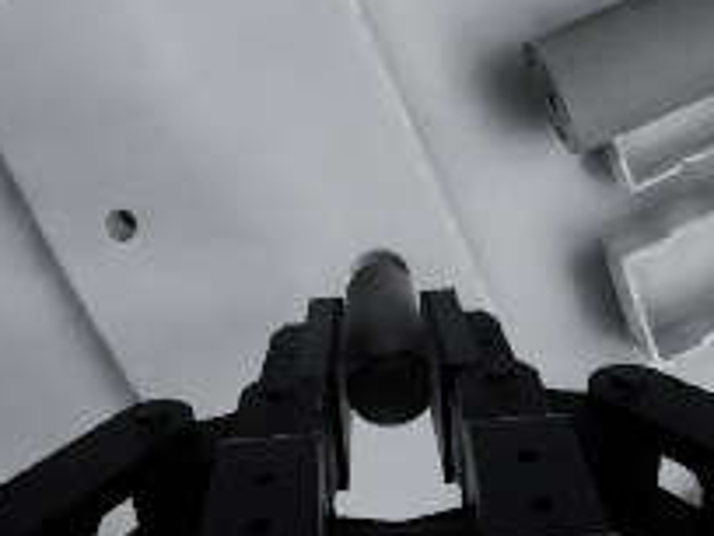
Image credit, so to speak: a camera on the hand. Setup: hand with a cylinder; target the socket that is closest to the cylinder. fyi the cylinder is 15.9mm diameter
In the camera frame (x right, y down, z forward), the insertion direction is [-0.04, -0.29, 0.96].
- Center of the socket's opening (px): (379, 279)
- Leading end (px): (379, 294)
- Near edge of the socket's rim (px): (375, 250)
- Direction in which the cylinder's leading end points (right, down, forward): [-0.04, -0.28, 0.96]
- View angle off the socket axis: 20 degrees
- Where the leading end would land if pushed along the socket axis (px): (375, 253)

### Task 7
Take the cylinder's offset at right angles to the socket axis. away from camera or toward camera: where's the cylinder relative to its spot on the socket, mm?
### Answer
toward camera, 7.4 mm

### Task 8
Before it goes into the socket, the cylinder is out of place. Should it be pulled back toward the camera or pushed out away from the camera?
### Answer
Pushed out

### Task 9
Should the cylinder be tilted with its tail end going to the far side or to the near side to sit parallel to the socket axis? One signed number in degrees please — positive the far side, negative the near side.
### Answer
+1
